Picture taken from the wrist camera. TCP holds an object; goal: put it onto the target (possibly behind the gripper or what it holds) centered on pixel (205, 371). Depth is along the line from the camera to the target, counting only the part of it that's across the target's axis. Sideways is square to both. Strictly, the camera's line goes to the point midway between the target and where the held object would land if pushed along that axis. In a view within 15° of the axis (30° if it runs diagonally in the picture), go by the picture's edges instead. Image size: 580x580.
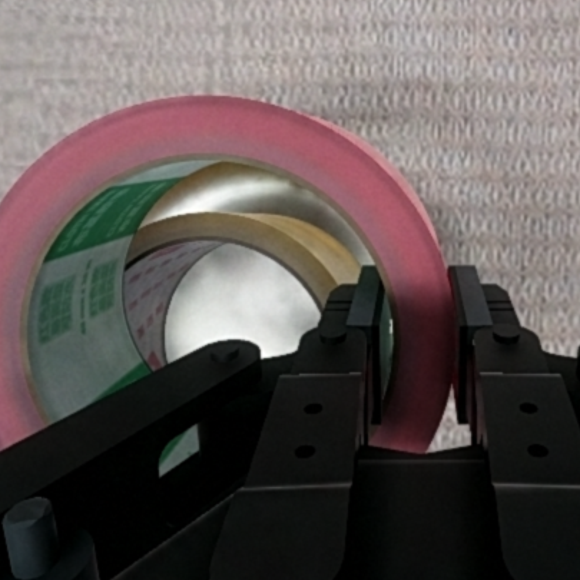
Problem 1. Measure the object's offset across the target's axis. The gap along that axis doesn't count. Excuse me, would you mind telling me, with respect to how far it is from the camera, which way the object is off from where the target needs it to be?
Too near the camera
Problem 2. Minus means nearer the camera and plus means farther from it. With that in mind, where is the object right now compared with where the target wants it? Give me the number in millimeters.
-27.7 mm
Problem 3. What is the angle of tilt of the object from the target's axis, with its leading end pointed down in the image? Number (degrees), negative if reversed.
-8
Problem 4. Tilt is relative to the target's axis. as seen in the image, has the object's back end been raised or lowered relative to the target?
it's been lowered.
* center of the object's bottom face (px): (261, 292)
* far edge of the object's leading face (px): (101, 376)
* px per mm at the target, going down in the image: 3.5
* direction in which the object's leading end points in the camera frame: [-0.02, -0.09, 1.00]
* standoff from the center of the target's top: 7.4 mm
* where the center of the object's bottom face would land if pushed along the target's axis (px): (270, 289)
